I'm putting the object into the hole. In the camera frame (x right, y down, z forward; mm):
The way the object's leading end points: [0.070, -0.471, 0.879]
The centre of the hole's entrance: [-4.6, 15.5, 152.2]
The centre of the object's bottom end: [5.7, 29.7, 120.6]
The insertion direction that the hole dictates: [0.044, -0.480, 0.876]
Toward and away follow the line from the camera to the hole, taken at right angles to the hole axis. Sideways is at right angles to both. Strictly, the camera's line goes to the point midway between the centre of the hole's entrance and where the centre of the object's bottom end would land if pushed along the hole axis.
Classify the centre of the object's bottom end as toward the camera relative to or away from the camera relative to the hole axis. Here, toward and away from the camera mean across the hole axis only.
toward
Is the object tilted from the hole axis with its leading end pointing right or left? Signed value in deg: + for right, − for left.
1
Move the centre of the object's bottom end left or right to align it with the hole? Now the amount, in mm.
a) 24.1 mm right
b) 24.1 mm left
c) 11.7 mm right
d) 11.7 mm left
d
